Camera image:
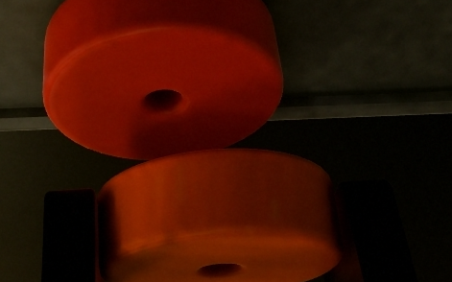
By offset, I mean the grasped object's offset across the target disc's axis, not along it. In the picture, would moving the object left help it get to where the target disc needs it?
Yes
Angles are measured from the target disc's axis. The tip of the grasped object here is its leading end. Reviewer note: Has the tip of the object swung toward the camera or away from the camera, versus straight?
The tip has swung 8° toward the camera.
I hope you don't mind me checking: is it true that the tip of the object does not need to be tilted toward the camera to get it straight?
Yes
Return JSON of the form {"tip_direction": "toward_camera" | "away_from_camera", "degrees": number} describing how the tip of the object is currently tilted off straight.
{"tip_direction": "toward_camera", "degrees": 8}
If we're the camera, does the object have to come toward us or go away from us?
toward us
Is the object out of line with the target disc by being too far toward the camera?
No
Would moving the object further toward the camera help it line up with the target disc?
Yes
